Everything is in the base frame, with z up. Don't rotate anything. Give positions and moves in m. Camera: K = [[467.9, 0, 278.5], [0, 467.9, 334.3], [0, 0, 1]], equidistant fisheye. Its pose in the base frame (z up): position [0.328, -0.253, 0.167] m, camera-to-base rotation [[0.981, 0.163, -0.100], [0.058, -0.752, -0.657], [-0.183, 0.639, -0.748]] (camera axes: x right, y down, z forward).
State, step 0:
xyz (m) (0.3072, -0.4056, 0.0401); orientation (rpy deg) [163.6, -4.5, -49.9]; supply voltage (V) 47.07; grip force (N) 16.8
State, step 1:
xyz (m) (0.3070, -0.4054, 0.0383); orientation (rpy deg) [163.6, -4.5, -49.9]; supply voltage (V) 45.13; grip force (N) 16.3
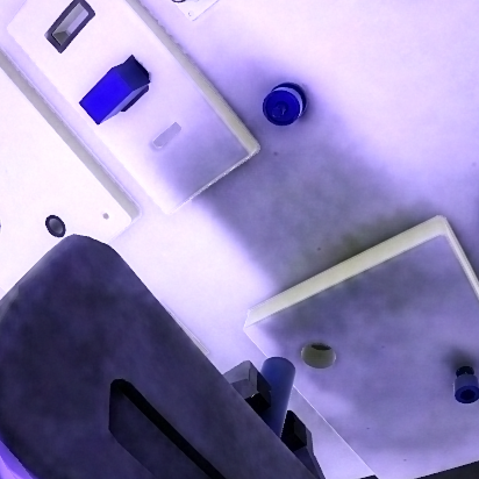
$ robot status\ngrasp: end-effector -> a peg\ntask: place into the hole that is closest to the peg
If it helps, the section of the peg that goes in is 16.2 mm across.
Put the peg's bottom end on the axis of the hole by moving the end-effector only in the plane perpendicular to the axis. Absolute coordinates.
(0.3237, -0.4083, 0.0383)
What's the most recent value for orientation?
[163.6, -4.5, -49.9]
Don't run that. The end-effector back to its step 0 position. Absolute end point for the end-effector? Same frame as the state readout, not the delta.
(0.3072, -0.4056, 0.0401)
